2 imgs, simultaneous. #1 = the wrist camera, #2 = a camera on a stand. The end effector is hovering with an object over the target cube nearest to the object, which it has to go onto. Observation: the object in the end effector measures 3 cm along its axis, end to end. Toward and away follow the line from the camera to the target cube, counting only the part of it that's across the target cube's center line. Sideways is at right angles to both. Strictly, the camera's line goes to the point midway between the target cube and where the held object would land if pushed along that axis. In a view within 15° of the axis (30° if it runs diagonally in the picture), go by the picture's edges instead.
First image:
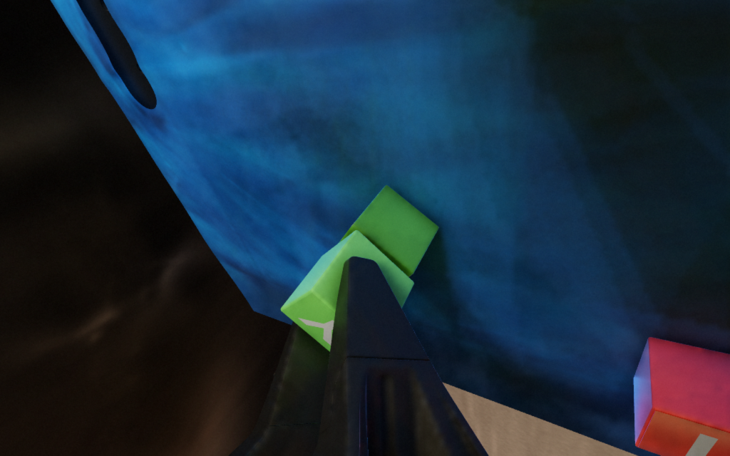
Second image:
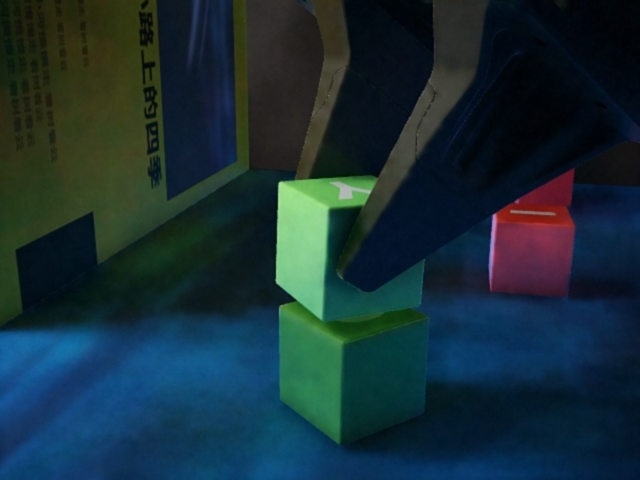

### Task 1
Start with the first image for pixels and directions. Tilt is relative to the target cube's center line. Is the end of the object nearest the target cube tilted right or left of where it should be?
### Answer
left
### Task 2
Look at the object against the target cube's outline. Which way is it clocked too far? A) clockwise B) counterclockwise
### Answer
A
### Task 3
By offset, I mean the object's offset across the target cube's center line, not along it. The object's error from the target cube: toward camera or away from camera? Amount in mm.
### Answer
Toward camera, 3.2 mm.
